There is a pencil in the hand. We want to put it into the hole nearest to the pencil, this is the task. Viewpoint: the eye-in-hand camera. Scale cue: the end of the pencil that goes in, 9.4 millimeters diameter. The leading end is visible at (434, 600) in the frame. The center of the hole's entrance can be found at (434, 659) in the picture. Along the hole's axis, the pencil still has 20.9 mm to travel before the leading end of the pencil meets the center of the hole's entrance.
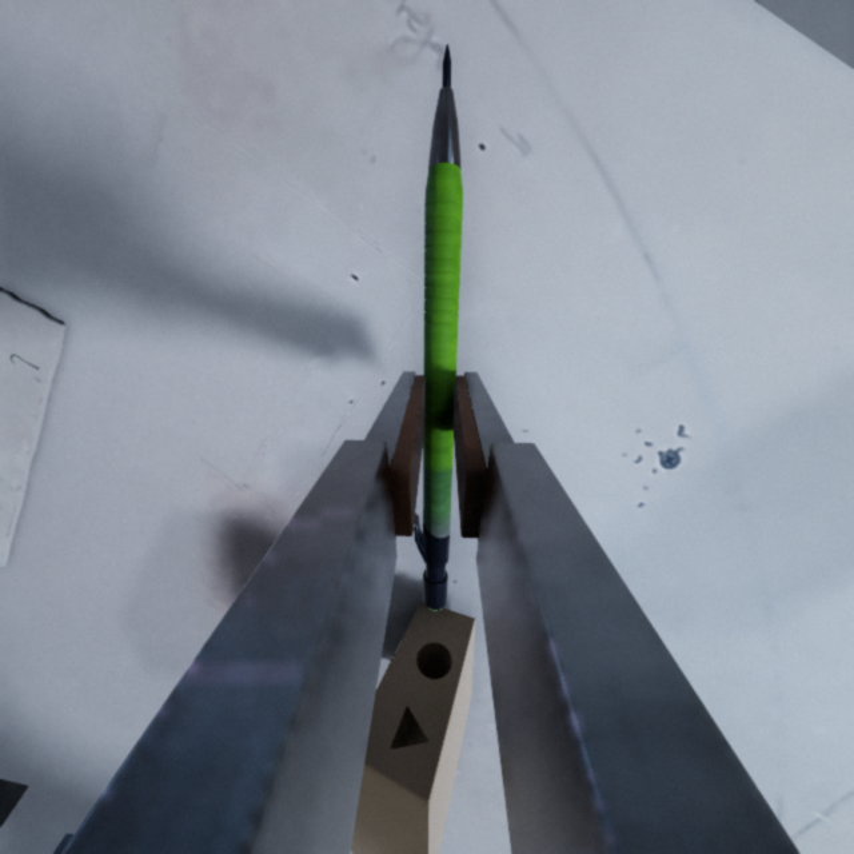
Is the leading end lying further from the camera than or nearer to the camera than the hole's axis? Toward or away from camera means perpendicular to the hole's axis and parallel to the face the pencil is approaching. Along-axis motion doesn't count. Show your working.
Leading end at (434, 600), hole at (434, 659)
Gap along the axis ≈ 20.9 mm
Pushed straight in, it lands at (434, 645)
Its miss has a component of 14.5 px further from the camera
Scale that way ≈ 2.56 px/mm
Offset = 14.5 / 2.56 = 5.7 mm
Answer: further

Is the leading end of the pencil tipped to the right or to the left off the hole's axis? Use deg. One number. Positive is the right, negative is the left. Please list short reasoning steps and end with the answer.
Leading end at (434, 600)
50 mm back along its center line: (437, 484)
If it were straight, that would be at (436, 478)
The difference has a component of 0.9 px to the right
At about 2.92 px/mm, that's 0.9 / 2.92 = 0.3 mm
Its tail end leans asin(0.3 / 50) = 0° that way
Answer: 0

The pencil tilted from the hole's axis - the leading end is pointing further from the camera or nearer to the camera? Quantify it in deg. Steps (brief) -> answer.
If it were straight, the pencil would be seen about 47° from end-on
It's seen about 41° from end-on
Its tail end leans 47 - 41 = 6° nearer to the camera, so its leading end points further from the camera
Answer: 6 degrees further
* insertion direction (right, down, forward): [-0.01, 0.98, 0.19]
